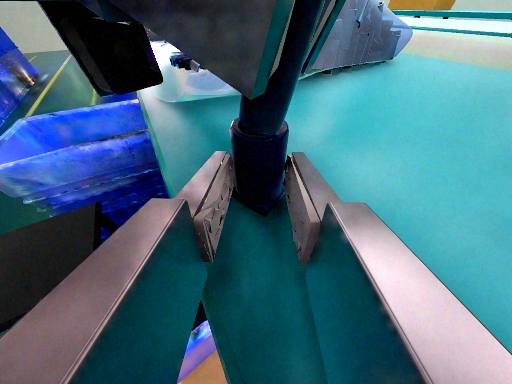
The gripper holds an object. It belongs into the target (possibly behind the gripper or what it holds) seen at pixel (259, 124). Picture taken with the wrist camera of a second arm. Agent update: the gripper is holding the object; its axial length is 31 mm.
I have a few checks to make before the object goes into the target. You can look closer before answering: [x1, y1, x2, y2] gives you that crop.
[210, 70, 320, 180]
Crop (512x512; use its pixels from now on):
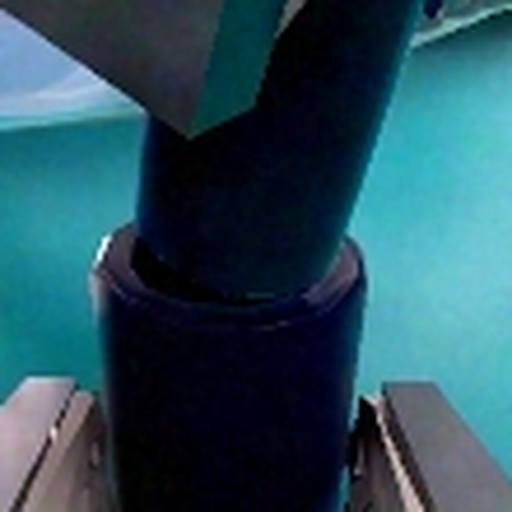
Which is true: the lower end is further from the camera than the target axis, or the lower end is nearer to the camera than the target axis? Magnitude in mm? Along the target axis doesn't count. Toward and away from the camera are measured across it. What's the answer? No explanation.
4.8 mm nearer
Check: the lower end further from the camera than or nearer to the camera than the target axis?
Nearer
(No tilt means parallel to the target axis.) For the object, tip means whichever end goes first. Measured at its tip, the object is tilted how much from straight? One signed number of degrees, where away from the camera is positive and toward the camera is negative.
+7.0°
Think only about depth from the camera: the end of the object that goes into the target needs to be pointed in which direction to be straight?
Toward the camera
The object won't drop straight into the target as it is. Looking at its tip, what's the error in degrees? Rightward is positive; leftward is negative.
-10.3°
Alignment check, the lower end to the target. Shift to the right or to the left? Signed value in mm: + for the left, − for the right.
0.4
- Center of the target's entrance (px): (230, 251)
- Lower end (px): (236, 237)
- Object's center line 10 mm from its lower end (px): (275, 60)
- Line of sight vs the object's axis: 58.3°
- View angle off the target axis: 63.7°
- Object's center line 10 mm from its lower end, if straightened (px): (240, 47)
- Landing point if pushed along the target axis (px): (235, 287)
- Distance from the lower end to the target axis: 4.8 mm
